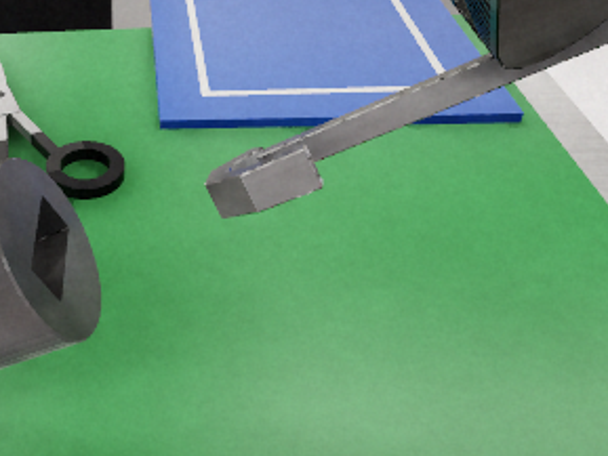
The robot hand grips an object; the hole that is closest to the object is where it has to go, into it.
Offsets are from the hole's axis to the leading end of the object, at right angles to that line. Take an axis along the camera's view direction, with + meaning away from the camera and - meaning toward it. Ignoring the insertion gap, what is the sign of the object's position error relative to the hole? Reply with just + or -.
+
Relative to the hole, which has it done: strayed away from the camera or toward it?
away
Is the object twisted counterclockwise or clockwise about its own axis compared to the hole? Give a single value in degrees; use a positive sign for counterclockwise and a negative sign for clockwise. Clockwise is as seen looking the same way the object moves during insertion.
-25
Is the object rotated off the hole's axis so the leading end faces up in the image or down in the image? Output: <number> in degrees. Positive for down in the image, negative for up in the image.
0
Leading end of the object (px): (215, 195)
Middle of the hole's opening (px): (51, 246)
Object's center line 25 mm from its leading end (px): (362, 134)
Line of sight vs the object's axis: 77 degrees
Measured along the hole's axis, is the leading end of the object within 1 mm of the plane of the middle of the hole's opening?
No
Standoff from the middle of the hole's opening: 32.2 mm
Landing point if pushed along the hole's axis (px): (61, 257)
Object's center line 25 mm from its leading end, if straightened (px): (362, 135)
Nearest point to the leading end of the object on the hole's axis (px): (206, 181)
